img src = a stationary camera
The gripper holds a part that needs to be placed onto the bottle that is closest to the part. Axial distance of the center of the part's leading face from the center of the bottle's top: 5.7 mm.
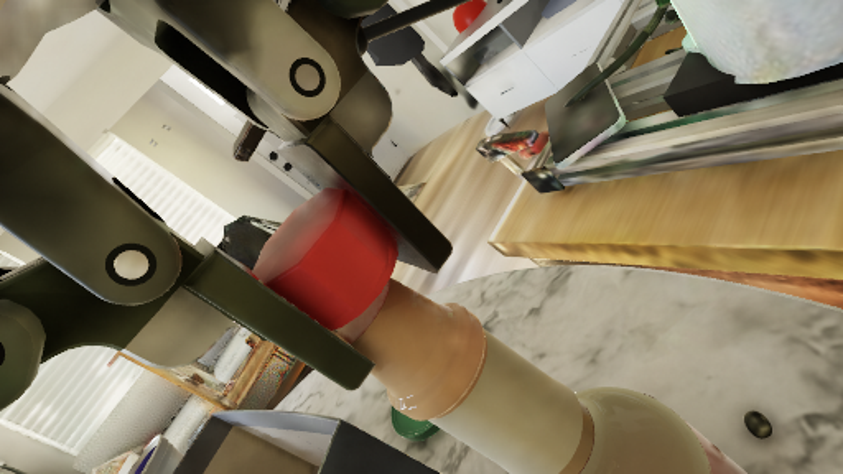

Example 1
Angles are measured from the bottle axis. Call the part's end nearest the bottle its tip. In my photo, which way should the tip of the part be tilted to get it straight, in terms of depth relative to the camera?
Toward the camera
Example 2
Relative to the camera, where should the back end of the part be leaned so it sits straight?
Away from the camera
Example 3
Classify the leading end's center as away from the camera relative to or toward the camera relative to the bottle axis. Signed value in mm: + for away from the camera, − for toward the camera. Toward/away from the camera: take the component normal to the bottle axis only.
-1.3
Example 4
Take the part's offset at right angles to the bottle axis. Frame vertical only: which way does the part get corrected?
Toward the bottom
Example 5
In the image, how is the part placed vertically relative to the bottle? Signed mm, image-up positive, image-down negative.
+3.8 mm
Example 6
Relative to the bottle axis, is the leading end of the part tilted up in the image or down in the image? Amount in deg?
Down, 4 degrees
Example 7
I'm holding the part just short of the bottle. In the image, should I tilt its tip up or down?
Up
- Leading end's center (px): [352, 280]
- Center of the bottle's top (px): [361, 309]
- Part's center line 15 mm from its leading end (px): [296, 233]
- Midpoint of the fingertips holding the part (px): [385, 308]
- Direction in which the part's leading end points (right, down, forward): [0.61, 0.62, 0.49]
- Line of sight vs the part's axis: 63 degrees
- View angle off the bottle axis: 71 degrees
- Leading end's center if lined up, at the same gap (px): [339, 294]
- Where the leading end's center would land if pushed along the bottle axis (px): [374, 295]
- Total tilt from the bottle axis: 12 degrees
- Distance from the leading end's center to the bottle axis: 4.0 mm
